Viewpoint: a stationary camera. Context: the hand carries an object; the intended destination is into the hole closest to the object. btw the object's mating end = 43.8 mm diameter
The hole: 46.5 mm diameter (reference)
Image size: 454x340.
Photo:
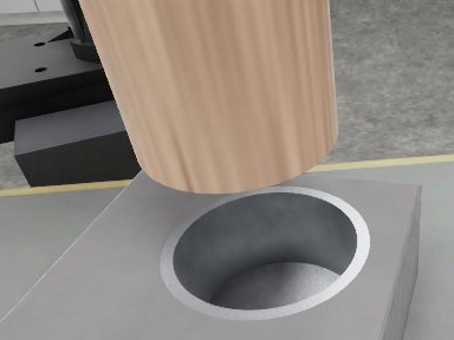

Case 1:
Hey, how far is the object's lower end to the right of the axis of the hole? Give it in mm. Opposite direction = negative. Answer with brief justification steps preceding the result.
Leading end at (239, 137), hole at (266, 244)
Gap along the axis ≈ 28.9 mm
Pushed straight in, it lands at (260, 239)
Its miss has a component of 4.1 px to the left
Scale that way ≈ 3.96 px/mm
Offset = 4.1 / 3.96 = 1.0 mm
Answer: -1.0
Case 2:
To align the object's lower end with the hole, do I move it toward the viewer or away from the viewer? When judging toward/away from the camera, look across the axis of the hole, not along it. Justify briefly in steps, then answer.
Leading end at (239, 137), hole at (266, 244)
Gap along the axis ≈ 28.9 mm
Pushed straight in, it lands at (260, 239)
Its miss has a component of 5.7 px away from the viewer
Scale that way ≈ 2.42 px/mm
Offset = 5.7 / 2.42 = 2.4 mm
Answer: Toward
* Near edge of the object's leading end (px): (250, 192)
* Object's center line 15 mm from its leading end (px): (225, 70)
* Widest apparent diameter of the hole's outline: 186 px
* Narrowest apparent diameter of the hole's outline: 114 px
